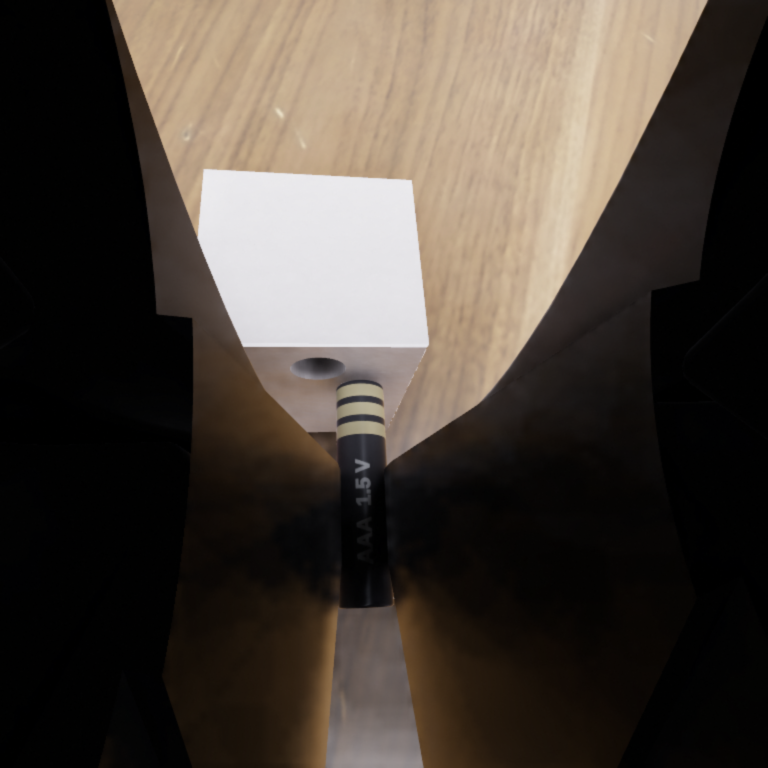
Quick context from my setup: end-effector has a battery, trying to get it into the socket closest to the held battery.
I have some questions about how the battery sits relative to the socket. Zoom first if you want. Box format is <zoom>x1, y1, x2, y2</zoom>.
<zoom>230, 320, 470, 560</zoom>
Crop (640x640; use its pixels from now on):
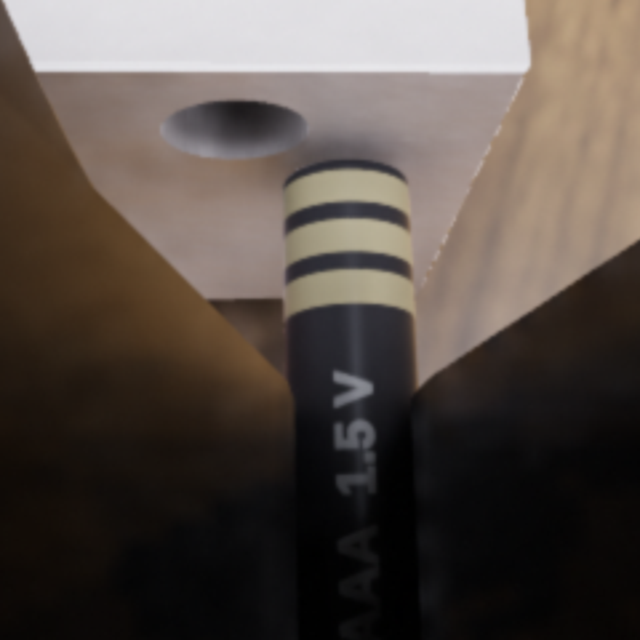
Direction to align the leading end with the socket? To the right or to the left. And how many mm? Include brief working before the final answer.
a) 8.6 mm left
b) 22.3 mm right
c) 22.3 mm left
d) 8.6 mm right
Leading end at (345, 170), socket at (235, 131)
Gap along the axis ≈ 1.1 mm
Pushed straight in, it lands at (344, 158)
Its miss has a component of 108.3 px to the right
Scale that way ≈ 12.64 px/mm
Offset = 108.3 / 12.64 = 8.6 mm
Final answer: a
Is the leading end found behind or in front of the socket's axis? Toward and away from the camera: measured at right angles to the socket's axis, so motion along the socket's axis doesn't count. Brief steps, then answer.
Leading end at (345, 170), socket at (235, 131)
Gap along the axis ≈ 1.1 mm
Pushed straight in, it lands at (344, 158)
Its miss has a component of 30.8 px away from the viewer
Scale that way ≈ 4.88 px/mm
Offset = 30.8 / 4.88 = 6.3 mm
Final answer: behind
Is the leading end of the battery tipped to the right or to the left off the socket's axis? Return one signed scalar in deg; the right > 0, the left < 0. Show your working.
Leading end at (345, 170)
30 mm back along its center line: (356, 549)
If it were straight, that would be at (363, 550)
The difference has a component of 7.2 px to the left
At about 13.67 px/mm, that's 7.2 / 13.67 = 0.5 mm
Its back end leans asin(0.5 / 30) = 1° that way, so its leading end points to the right
Final answer: 1
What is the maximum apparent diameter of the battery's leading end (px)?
125 px
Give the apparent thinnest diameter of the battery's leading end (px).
49 px
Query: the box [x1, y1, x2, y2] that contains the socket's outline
[160, 100, 308, 159]
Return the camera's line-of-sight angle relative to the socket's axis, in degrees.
67°
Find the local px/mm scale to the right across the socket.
13.1
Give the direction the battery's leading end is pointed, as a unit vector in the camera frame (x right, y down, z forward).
[-0.05, -0.92, 0.39]
